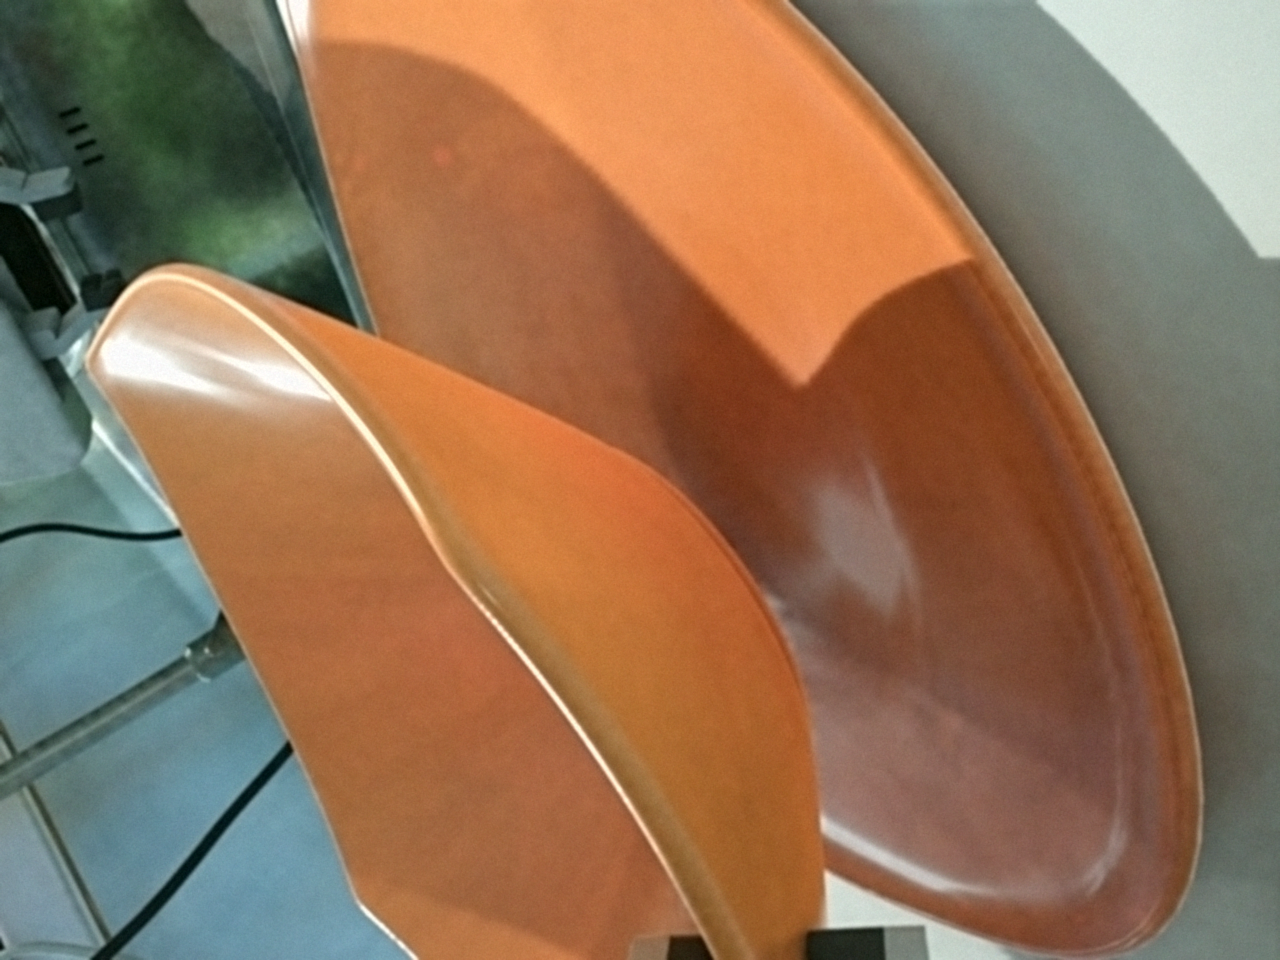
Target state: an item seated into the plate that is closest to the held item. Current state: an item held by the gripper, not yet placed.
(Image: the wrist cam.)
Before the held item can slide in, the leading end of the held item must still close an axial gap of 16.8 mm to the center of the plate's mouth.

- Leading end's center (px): (659, 624)
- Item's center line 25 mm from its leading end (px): (563, 692)
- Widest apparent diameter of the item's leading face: 418 px
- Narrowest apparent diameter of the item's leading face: 181 px
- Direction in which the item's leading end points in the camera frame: [0.75, -0.45, 0.48]
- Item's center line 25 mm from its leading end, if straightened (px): (564, 698)
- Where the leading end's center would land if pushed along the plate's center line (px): (718, 579)
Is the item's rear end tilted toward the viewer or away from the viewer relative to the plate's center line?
Toward
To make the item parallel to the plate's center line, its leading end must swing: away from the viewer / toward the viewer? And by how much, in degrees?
4° toward
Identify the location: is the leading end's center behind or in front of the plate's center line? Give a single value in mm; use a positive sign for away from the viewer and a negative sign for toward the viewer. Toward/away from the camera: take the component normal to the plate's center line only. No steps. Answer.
-4.2
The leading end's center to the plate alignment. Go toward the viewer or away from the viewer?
Away
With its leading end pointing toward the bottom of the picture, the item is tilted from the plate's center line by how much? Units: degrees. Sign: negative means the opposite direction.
3
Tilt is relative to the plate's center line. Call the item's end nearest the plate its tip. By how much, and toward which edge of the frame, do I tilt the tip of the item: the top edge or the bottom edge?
3° toward the top edge
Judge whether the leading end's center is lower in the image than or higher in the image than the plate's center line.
Lower
